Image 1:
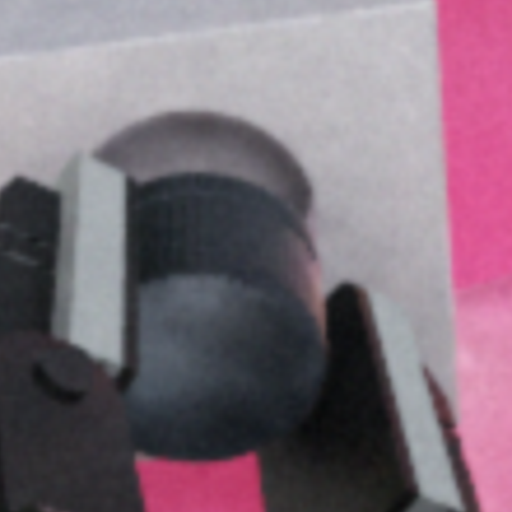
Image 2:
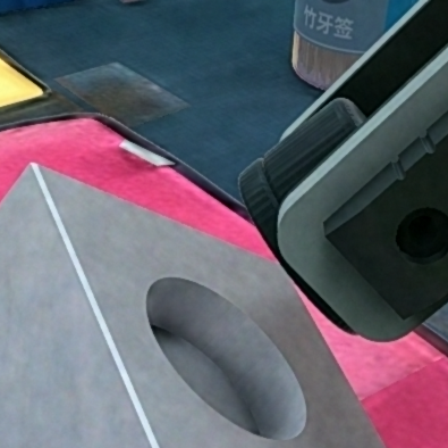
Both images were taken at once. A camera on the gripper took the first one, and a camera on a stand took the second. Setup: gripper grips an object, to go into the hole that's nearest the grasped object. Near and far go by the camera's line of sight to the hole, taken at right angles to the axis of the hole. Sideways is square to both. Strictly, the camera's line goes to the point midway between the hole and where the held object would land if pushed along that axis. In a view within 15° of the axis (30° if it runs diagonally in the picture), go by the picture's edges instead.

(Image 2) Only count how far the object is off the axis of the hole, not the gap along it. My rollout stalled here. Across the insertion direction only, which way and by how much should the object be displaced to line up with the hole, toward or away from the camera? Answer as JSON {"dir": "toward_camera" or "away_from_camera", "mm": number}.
{"dir": "away_from_camera", "mm": 2.4}

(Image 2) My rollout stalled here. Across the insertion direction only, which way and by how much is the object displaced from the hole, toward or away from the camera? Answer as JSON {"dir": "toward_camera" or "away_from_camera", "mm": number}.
{"dir": "toward_camera", "mm": 2.4}

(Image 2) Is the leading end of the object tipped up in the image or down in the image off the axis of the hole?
up

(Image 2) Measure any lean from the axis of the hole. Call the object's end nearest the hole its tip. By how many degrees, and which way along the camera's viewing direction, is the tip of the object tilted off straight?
7° toward the camera

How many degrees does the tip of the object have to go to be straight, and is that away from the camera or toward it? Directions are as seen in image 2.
7°, away from the camera
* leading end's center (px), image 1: (197, 272)
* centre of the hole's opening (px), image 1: (191, 229)
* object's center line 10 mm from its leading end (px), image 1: (198, 328)
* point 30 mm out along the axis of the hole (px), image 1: (193, 344)
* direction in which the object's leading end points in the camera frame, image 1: [-0.01, -0.63, 0.78]
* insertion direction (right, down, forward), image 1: [-0.02, -0.48, 0.88]
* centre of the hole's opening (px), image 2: (230, 356)
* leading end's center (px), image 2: (299, 256)
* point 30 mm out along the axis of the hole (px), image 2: (366, 222)
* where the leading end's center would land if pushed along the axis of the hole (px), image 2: (211, 346)
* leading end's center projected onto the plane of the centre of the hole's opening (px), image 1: (196, 201)

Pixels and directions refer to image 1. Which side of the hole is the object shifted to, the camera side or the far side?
The camera side, 3.9 mm.

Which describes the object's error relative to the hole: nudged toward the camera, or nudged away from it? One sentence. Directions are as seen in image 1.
It's nudged toward the camera.
